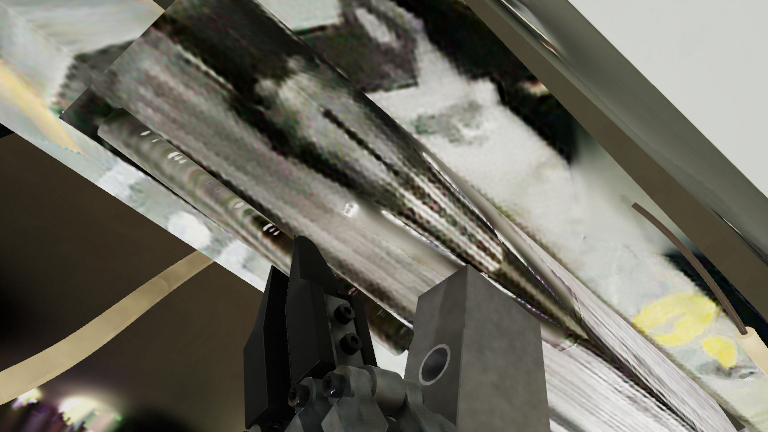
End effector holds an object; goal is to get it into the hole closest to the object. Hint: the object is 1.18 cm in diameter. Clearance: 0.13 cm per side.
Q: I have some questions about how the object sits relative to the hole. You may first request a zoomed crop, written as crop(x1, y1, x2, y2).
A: crop(360, 290, 490, 420)
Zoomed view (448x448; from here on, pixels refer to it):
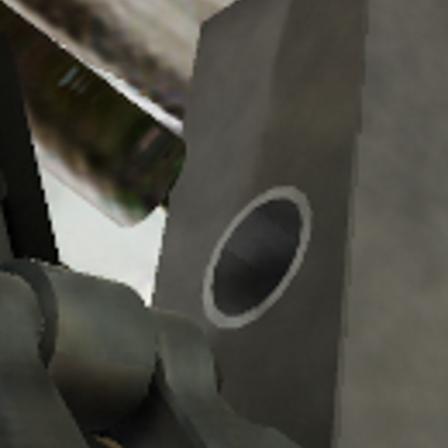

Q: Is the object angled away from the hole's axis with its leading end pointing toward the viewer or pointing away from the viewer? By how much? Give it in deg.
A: 3° toward

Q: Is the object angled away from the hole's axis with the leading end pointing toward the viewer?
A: Yes

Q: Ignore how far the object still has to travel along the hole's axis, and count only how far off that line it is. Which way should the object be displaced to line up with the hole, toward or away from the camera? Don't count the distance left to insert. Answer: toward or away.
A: toward

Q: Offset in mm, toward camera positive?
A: -3.1 mm
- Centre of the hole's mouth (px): (256, 255)
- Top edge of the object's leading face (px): (181, 136)
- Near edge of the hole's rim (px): (285, 276)
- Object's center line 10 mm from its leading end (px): (82, 130)
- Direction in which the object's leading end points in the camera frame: [0.76, 0.62, 0.20]
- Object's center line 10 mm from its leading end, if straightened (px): (83, 133)
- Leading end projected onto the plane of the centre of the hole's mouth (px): (243, 248)
